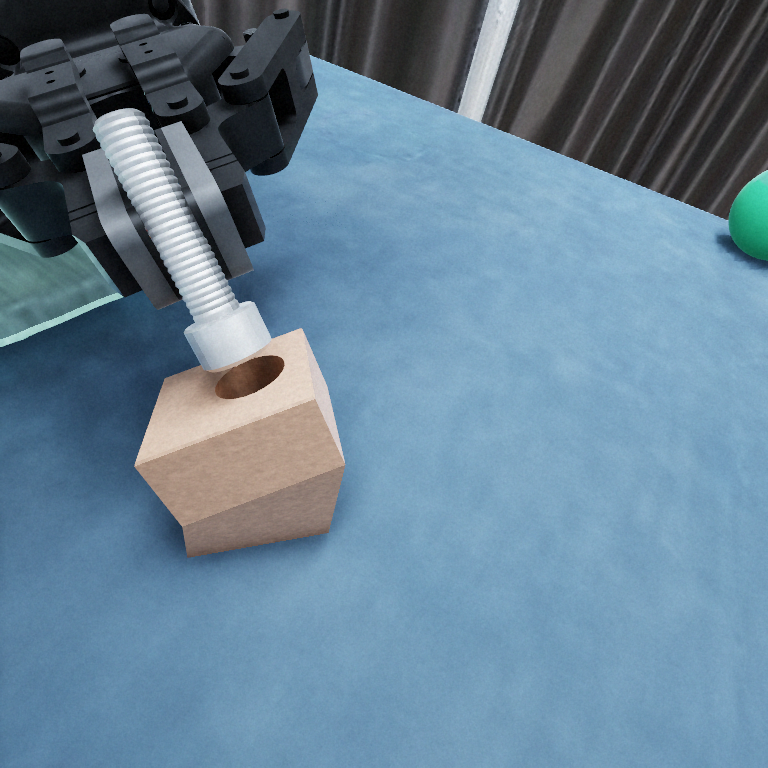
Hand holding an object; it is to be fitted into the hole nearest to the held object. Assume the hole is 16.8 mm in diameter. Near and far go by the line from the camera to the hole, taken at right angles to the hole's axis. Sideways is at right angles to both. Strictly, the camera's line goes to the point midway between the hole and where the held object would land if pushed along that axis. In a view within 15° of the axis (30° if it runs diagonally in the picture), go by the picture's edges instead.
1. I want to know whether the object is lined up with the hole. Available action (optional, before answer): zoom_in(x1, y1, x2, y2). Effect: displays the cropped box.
zoom_in(10, 0, 440, 430)
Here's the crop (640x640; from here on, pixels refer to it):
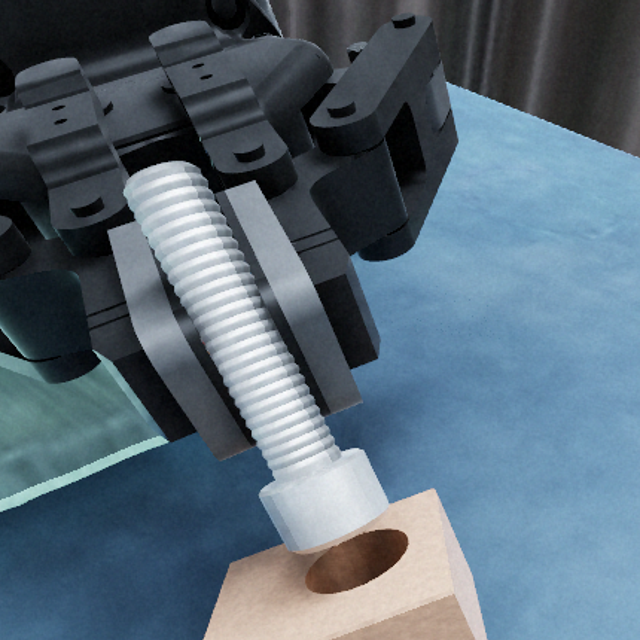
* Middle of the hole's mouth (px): [357, 559]
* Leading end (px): [342, 531]
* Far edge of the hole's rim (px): [346, 539]
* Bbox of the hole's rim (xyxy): [304, 528, 408, 594]
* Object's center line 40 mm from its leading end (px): [199, 253]
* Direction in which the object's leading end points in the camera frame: [0.35, 0.87, 0.36]
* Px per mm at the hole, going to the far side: 2.8
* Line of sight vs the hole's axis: 64°
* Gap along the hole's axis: 6.1 mm
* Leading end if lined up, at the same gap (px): [339, 527]
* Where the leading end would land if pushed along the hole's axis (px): [359, 564]
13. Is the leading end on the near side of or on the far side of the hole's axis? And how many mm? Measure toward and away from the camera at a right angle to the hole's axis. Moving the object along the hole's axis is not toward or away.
Near side, 1.9 mm
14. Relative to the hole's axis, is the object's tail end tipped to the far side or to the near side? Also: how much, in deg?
Far side, 12°
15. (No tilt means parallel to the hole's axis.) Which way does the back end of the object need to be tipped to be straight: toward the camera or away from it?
The back end needs to be tipped toward the camera.
